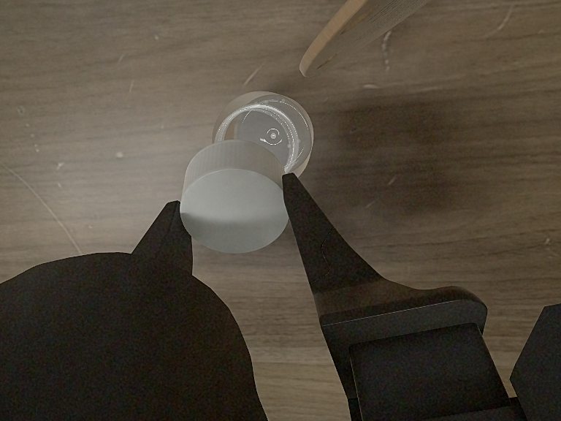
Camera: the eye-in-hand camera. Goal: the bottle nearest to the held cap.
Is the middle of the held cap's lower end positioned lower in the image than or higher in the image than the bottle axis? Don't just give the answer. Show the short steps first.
Leading end at (236, 183), bottle at (252, 148)
Gap along the axis ≈ 13.3 mm
Pushed straight on, it lands at (242, 177)
Its miss has a component of 29.5 px down in the image
Scale that way ≈ 2.56 px/mm
Offset = 29.5 / 2.56 = 11.5 mm
=> Lower
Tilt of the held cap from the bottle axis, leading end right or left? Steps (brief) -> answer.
Leading end at (236, 183)
10 mm back along its center line: (235, 200)
If it were straight, that would be at (230, 188)
The difference has a component of 4.3 px right
At about 2.87 px/mm, that's 4.3 / 2.87 = 1.5 mm
Its back end leans asin(1.5 / 10) = 9° that way, so its leading end points left
=> Left
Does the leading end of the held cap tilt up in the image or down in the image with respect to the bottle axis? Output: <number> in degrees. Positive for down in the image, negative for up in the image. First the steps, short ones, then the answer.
Leading end at (236, 183)
10 mm back along its center line: (235, 200)
If it were straight, that would be at (230, 188)
The difference has a component of 12.1 px down in the image
At about 2.86 px/mm, that's 12.1 / 2.86 = 4.2 mm
Its back end leans asin(4.2 / 10) = 25° that way, so its leading end points up in the image
=> -25
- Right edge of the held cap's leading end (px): (286, 180)
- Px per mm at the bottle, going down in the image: 2.6
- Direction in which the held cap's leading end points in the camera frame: [-0.07, -0.62, 0.78]
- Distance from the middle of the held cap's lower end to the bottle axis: 12.2 mm
